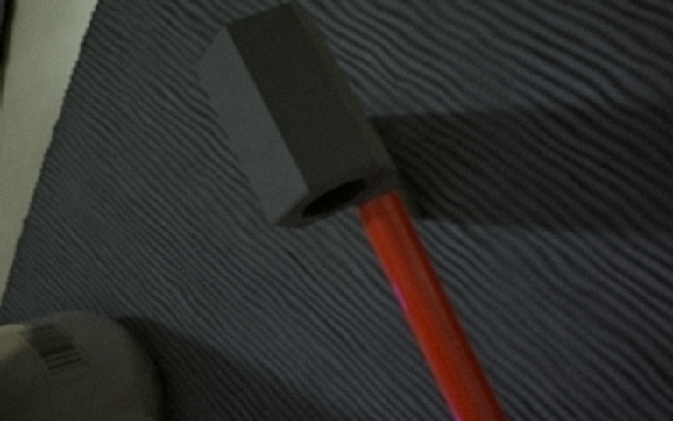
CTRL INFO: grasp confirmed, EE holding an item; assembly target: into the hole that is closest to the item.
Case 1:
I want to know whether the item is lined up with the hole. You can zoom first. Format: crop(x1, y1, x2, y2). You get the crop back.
crop(220, 70, 470, 320)
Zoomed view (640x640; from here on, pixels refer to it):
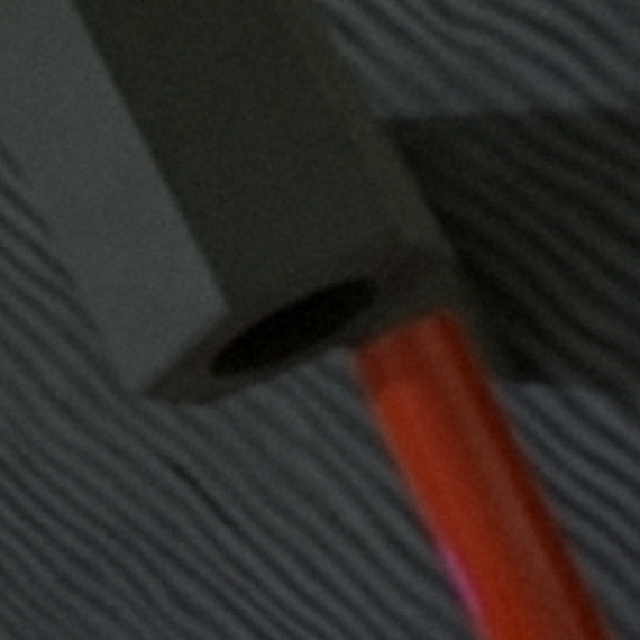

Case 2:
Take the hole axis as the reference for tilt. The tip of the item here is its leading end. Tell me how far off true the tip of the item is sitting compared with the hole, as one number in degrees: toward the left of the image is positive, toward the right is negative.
-2°

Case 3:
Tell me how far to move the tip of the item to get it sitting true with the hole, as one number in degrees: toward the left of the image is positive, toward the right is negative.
2°

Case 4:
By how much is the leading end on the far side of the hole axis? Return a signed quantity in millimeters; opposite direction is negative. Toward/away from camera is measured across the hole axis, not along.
-0.2

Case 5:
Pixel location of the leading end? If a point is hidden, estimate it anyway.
(402, 336)

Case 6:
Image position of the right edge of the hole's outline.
(385, 281)

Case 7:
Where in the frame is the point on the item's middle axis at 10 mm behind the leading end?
(469, 476)

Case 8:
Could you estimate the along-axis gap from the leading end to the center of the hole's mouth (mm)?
3.8 mm

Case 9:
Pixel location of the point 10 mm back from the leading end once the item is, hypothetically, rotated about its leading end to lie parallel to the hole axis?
(475, 472)

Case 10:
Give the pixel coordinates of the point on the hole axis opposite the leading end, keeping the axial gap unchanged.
(323, 378)

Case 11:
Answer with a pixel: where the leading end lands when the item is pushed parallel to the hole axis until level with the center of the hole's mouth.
(375, 285)
